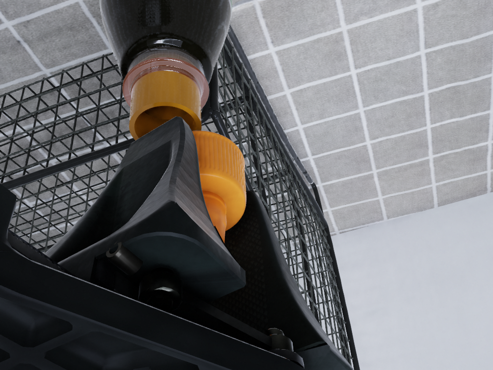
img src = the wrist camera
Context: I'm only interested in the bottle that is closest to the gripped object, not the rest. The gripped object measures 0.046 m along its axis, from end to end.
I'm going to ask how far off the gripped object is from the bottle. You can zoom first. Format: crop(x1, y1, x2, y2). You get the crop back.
crop(80, 40, 290, 250)
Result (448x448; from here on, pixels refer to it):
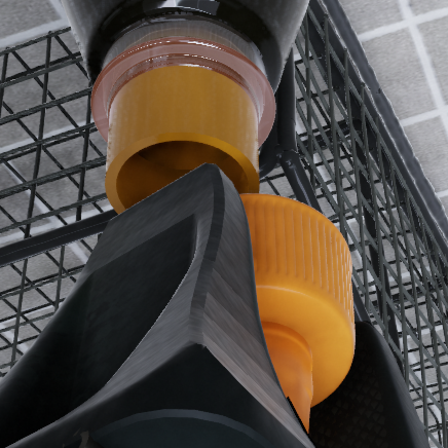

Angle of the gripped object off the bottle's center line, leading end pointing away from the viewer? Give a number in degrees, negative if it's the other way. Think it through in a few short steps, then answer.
If it were straight, the gripped object would be seen about 50° from end-on
It's seen about 41° from end-on
Its tail end leans 50 - 41 = 9° toward the viewer, so its leading end points away from the viewer
Answer: 9

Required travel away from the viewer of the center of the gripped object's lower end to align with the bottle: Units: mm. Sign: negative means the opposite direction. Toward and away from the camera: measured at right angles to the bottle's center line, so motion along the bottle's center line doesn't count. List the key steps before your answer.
Leading end at [252, 270], bottle at [183, 188]
Gap along the axis ≈ 14.5 mm
Pushed straight on, it lands at [250, 204]
Its miss has a component of 16.2 px away from the viewer
Scale that way ≈ 4.17 px/mm
Offset = 16.2 / 4.17 = 3.9 mm
Answer: -3.9
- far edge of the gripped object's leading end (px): [252, 341]
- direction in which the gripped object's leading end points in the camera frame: [-0.10, -0.68, 0.73]
